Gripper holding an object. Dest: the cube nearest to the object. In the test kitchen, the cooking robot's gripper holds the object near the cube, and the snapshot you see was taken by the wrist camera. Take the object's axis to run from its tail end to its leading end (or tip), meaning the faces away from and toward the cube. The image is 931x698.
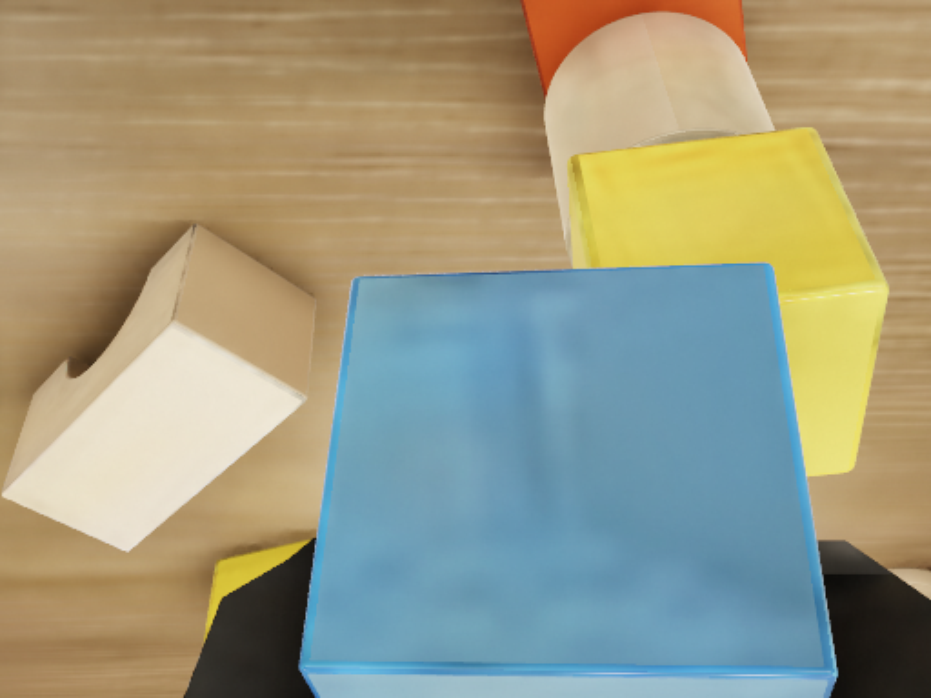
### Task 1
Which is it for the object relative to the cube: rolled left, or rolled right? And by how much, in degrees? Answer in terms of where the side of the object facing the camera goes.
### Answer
Right, 1°

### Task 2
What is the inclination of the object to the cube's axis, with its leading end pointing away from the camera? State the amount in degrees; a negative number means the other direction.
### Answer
-6

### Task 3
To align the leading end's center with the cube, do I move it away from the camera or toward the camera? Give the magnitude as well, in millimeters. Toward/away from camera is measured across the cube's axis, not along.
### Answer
Away, 11 mm

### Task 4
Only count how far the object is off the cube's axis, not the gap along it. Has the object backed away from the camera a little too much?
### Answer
No

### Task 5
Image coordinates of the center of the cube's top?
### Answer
(735, 403)

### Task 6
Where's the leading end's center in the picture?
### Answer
(573, 489)

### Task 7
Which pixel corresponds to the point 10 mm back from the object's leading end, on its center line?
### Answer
(574, 589)

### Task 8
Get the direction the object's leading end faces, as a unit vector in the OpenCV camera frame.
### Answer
[0.06, -0.79, 0.62]

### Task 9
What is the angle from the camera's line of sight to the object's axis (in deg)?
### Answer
59°

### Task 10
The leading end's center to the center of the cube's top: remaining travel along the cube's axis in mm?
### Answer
16 mm

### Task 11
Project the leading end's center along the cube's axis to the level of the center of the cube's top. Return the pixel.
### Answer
(556, 366)

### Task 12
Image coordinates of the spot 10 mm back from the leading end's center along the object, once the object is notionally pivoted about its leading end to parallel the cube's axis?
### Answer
(586, 580)
